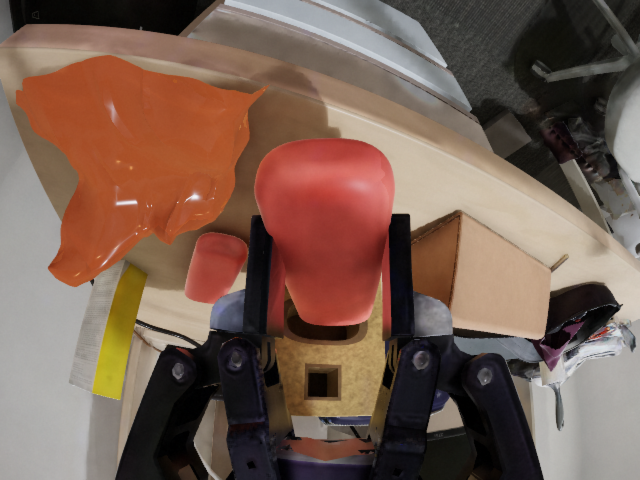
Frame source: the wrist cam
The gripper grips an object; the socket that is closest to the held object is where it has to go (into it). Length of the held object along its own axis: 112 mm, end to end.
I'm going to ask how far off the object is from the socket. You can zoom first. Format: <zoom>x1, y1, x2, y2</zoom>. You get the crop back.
<zoom>260, 80, 570, 390</zoom>
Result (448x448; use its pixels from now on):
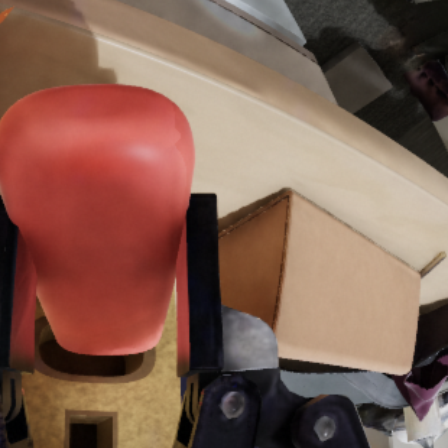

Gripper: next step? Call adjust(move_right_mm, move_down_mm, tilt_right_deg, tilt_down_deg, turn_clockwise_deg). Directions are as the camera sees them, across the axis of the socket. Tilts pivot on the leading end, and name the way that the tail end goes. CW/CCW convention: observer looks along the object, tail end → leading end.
adjust(-4.7, 6.5, 15, 1, 0)
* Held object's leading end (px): (108,327)
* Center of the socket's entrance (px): (92,347)
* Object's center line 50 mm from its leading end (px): (103,269)
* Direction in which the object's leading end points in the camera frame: [0.07, 0.52, 0.85]
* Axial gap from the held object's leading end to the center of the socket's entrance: 6.6 mm
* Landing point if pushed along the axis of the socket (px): (104,332)
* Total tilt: 15 degrees
